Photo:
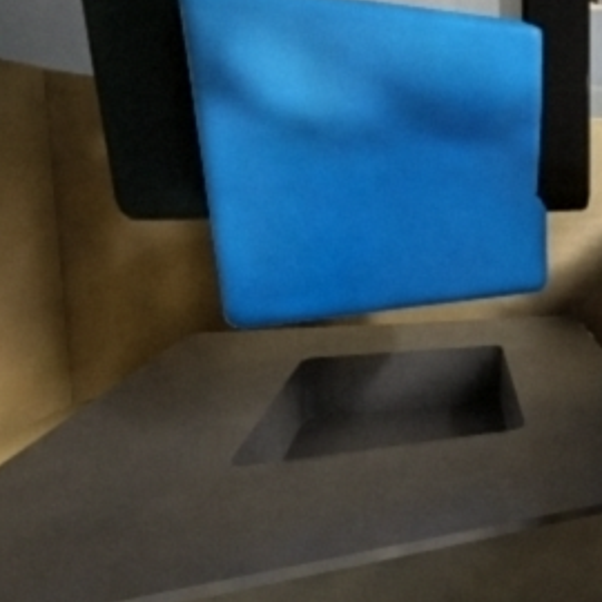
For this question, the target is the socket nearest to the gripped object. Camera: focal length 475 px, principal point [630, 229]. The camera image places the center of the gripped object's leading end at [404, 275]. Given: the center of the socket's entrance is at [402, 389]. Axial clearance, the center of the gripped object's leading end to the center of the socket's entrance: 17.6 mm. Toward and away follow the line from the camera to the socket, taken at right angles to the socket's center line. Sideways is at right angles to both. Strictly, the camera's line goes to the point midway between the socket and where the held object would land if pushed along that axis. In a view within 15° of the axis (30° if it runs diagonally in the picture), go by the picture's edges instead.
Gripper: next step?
Swing the gripped object's tail end 4 degrees to the right and 2 degrees further from the camera, pivoting on its leading end. Turn it 6 degrees clockwise, as seen from its tail end. Move the gripped object 0.5 cm further from the camera. Then guide it straight in.

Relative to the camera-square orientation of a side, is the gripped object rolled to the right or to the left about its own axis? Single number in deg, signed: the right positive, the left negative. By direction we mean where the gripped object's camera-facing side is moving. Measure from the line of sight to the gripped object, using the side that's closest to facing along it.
1

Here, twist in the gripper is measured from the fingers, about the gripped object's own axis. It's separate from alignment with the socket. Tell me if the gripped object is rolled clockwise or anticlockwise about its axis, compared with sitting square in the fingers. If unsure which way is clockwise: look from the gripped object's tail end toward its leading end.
Anticlockwise

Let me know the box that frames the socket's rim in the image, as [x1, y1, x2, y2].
[224, 344, 526, 468]

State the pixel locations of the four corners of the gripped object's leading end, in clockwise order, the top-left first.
[283, 259], [500, 243], [551, 294], [221, 335]

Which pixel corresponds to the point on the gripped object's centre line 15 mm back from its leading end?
[396, 155]

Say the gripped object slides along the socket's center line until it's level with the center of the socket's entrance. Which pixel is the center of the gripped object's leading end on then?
[403, 407]

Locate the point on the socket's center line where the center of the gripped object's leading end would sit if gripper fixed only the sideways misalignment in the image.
[403, 266]

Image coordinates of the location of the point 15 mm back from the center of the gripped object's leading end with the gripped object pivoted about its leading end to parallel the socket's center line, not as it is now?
[405, 155]

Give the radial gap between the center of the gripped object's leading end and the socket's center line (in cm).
0.5 cm
